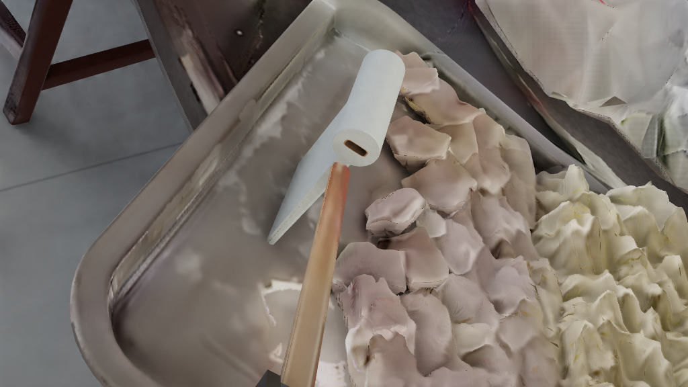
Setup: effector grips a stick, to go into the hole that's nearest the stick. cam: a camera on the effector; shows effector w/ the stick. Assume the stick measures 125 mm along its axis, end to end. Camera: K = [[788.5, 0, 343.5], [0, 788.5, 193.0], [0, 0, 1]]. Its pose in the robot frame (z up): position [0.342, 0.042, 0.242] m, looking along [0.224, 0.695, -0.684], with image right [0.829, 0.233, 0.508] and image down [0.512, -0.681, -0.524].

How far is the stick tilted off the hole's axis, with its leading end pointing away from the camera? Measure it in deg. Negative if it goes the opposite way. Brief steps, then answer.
If it were straight, the stick would be seen about 44° from end-on
It's seen about 37° from end-on
Its tail end leans 44 - 37 = 7° closer to the camera, so its leading end points farther from the camera
=> 7
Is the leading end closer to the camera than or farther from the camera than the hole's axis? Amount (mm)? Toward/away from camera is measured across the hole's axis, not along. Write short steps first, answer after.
Leading end at (341, 165), hole at (355, 148)
Gap along the axis ≈ 7.4 mm
Pushed straight in, it lands at (346, 151)
Its miss has a component of 6.3 px farther from the camera
Scale that way ≈ 2.15 px/mm
Offset = 6.3 / 2.15 = 2.9 mm
=> 2.9 mm farther
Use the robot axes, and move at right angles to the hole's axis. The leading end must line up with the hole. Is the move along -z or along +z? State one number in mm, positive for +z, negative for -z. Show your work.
Move right ≈ 2.5 mm, along [0.95, 0.00, 0.30]
Move farther from the camera ≈ -2.9 mm, along [0.30, 0.00, -0.95]
z: 2.5 × 0.3 + -2.9 × -0.95 = 3.5 mm
=> 3.5
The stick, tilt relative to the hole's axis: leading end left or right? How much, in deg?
5° left
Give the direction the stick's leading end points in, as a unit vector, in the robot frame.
[-0.04, 0.99, -0.15]
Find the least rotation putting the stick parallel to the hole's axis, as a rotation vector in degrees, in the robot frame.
[9, 0, -2]
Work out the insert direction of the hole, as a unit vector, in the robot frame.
[0.00, 1.00, 0.00]
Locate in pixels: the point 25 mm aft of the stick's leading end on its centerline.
(332, 212)
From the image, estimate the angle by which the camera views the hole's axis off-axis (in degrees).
43
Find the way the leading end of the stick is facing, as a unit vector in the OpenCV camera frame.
[0.12, -0.61, 0.78]
